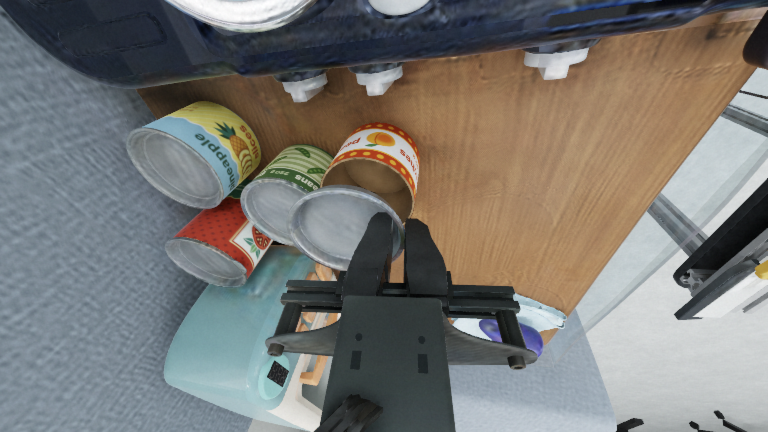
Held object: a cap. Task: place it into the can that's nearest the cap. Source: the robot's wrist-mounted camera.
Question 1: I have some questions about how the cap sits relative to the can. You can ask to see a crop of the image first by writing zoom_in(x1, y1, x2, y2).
zoom_in(260, 80, 470, 290)
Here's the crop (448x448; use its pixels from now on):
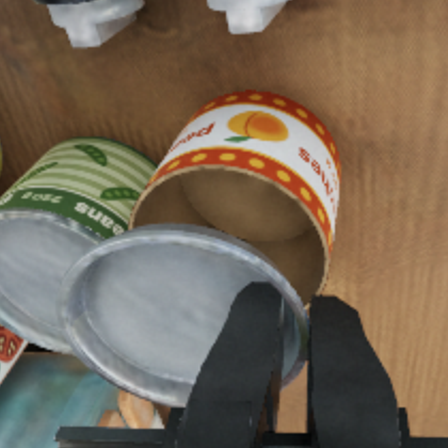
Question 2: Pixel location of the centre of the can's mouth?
[227, 256]
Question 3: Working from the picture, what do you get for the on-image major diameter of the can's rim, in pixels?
198
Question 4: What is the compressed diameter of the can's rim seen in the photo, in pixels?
150
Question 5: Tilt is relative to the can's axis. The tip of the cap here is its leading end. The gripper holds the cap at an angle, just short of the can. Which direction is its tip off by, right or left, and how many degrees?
Left, 5 degrees
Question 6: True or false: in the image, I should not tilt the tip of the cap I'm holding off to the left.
True
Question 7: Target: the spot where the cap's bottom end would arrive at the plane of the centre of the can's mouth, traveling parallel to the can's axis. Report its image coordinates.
[216, 246]
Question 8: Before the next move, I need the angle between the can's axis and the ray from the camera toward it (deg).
41
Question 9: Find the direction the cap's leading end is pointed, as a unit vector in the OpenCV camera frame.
[0.09, -0.68, 0.73]
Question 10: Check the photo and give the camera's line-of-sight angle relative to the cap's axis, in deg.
47
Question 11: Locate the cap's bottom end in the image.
[190, 312]
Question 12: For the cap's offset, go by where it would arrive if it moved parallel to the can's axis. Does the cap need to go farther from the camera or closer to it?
Farther from the camera, by 2.3 mm.
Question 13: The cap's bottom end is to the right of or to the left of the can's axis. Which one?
Left
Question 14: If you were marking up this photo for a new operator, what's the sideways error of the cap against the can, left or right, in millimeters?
Left, 4.4 mm
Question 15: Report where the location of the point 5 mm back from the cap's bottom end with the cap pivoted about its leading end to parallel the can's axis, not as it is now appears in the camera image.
[184, 325]
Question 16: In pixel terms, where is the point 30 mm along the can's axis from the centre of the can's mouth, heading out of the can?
[203, 322]
